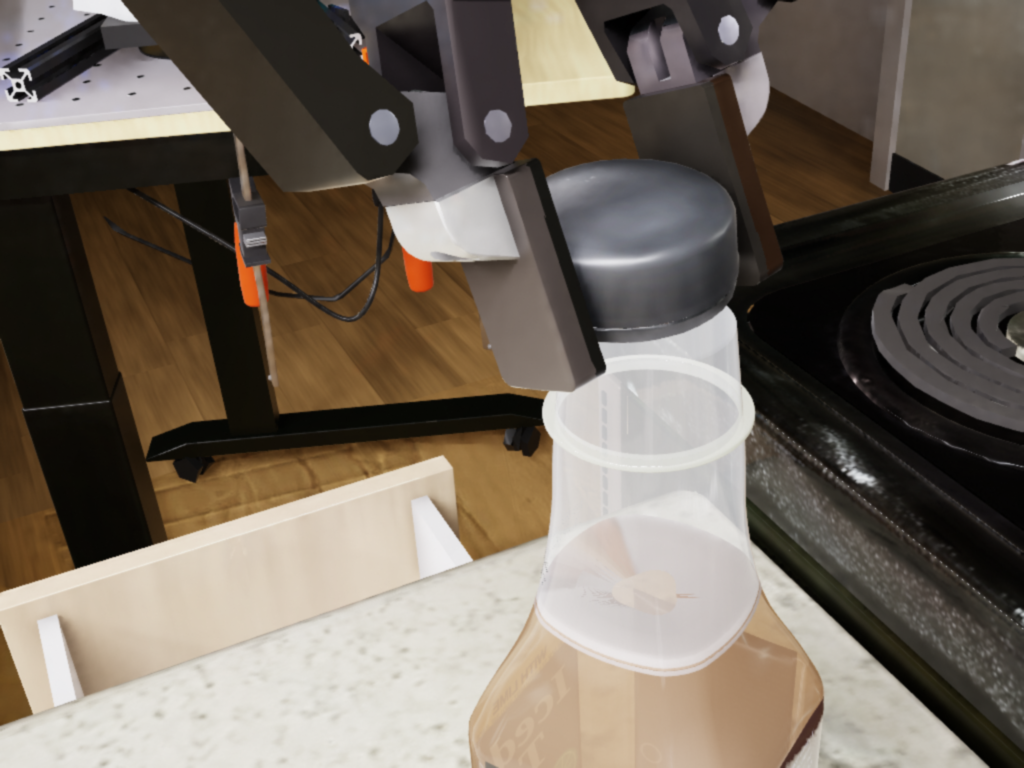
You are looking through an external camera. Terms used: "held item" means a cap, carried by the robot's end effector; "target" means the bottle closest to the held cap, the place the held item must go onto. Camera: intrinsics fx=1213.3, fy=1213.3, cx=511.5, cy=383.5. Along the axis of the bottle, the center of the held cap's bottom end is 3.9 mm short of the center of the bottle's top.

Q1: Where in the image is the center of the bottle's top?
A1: (648, 320)

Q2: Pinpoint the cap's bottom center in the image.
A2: (624, 283)

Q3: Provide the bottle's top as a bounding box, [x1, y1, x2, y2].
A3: [562, 280, 737, 364]

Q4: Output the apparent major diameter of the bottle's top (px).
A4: 175

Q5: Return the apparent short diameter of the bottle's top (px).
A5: 84

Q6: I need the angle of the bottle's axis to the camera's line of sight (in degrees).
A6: 61

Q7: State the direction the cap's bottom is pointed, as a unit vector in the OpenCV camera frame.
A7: [0.07, 0.81, 0.59]

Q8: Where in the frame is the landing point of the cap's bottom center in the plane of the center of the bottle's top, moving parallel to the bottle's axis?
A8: (624, 302)

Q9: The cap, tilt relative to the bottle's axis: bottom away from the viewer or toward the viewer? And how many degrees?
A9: 4° away

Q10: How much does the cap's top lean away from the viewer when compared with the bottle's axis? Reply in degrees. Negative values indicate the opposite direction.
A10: -4

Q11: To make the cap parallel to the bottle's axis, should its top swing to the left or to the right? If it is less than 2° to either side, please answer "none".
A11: none

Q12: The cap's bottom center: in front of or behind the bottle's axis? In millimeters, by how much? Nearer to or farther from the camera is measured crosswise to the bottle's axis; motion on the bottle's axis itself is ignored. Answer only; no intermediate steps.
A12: 7.0 mm behind

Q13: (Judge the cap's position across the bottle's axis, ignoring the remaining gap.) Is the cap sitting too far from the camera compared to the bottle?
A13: Yes
